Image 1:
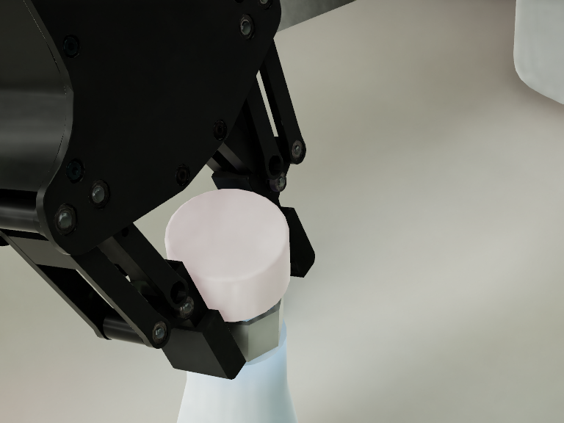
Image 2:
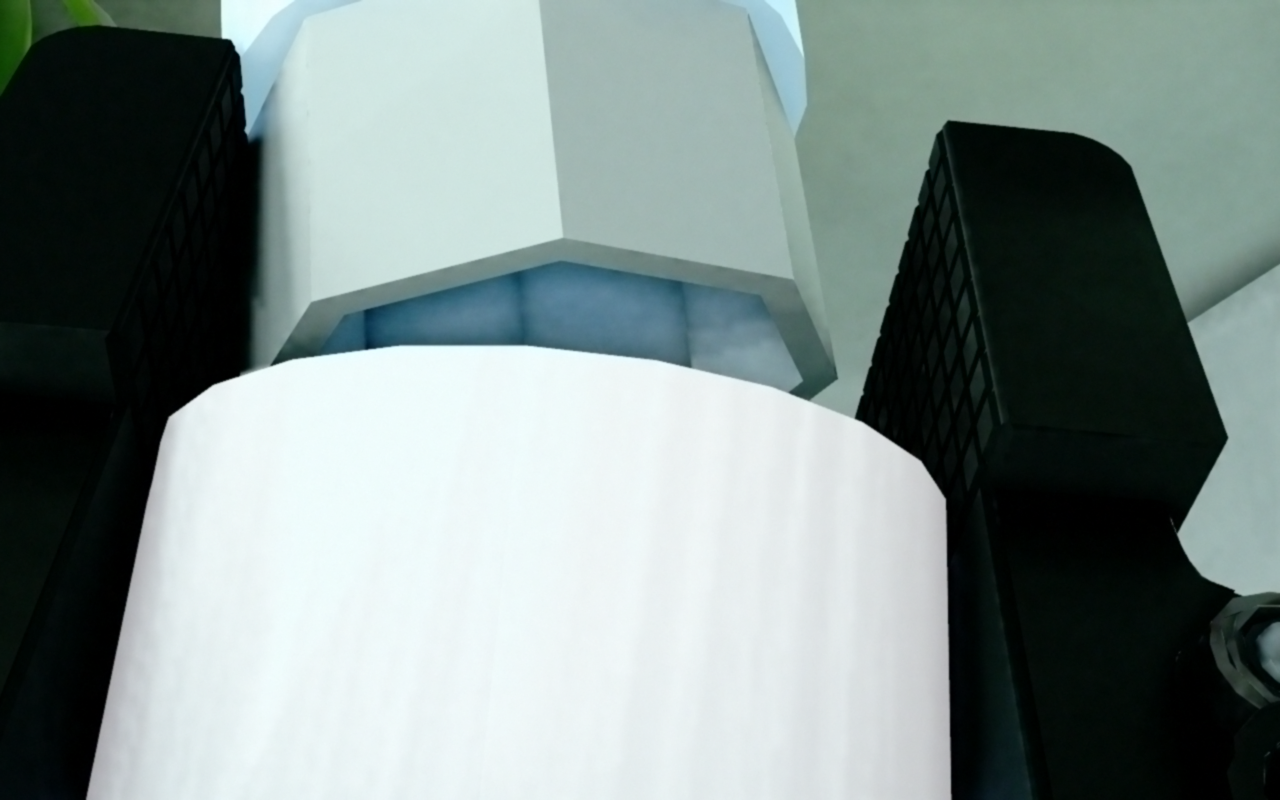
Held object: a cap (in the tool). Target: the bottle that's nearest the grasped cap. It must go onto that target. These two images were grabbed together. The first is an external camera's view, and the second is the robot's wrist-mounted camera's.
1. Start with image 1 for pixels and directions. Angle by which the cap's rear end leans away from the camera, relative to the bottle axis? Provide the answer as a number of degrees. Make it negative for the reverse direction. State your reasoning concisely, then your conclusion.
Leading end at (230, 273)
10 mm back along its center line: (228, 247)
If it were straight, that would be at (230, 242)
The difference has a component of 4.4 px nearer to the camera
At about 2.64 px/mm, that's 4.4 / 2.64 = 1.7 mm
Its rear end leans asin(1.7 / 10) = 10° that way, so its leading end points further from the camera
Final answer: -10

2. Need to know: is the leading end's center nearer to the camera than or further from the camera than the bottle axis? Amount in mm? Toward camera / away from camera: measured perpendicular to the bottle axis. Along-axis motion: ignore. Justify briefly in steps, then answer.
Image 1: leading end at (230, 273), bottle at (236, 292)
Image 2: leading end at (554, 510), bottle at (547, 395)
Let g be the gap along the axis, d the offset away from image 1's camera, and s the offset to the right in image 1
s ≈ -1.5 mm
In image 1 it looks 4.6 mm out along the axis: 0.74 g + 0.67 d = 4.6
In image 2 it looks 4.5 mm out along the axis: 0.9 g - 0.19 d + 0.38 s = 4.5
Solving: g = 5.7 mm, d = 0.5 mm
Final answer: Further, 0.5 mm

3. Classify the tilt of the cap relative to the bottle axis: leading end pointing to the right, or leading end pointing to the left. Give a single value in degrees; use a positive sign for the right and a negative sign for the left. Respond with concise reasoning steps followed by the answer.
Leading end at (230, 273)
10 mm back along its center line: (228, 247)
If it were straight, that would be at (230, 242)
The difference has a component of 2.0 px to the left
At about 4.1 px/mm, that's 2.0 / 4.1 = 0.5 mm
Its rear end leans asin(0.5 / 10) = 3° that way, so its leading end points to the right
Final answer: 3
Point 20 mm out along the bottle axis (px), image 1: (236, 231)
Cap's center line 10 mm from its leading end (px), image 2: (530, 770)
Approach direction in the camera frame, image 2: [-0.11, -0.90, 0.42]
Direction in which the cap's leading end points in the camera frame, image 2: [0.06, -0.92, 0.39]
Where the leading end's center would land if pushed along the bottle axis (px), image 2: (542, 378)
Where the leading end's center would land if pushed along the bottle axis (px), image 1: (230, 290)
